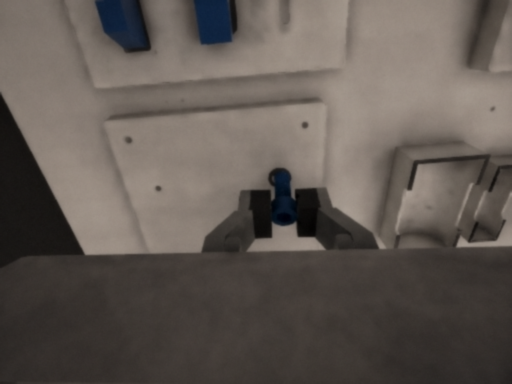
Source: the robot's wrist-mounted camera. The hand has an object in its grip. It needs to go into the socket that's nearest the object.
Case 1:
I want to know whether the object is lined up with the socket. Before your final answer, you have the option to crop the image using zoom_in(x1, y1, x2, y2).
zoom_in(230, 130, 330, 230)
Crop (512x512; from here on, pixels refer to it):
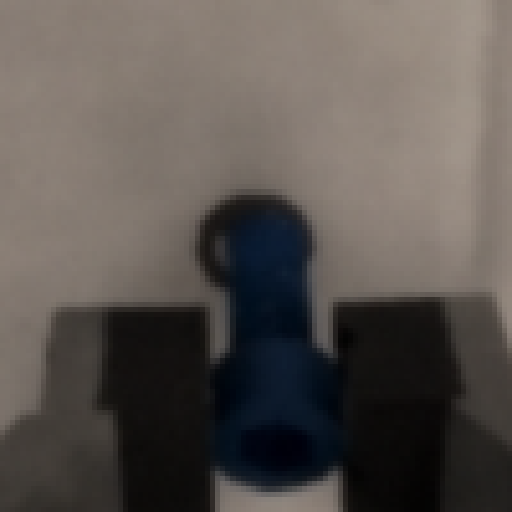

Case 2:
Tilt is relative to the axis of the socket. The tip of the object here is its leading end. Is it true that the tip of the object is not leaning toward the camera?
No

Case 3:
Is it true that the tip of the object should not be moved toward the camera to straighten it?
Yes

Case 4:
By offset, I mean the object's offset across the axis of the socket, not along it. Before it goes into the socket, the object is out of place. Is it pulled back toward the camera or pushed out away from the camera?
Pulled back

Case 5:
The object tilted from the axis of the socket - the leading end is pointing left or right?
right

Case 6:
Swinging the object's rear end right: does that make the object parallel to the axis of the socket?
yes
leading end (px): (265,238)
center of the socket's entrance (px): (254,245)
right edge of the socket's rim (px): (294,236)
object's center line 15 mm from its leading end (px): (270,340)
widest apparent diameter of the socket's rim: 81 px
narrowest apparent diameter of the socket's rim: 71 px
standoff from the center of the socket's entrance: 5.5 mm
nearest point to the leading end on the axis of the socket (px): (260,269)
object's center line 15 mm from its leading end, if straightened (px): (282,308)
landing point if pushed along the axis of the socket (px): (259,215)
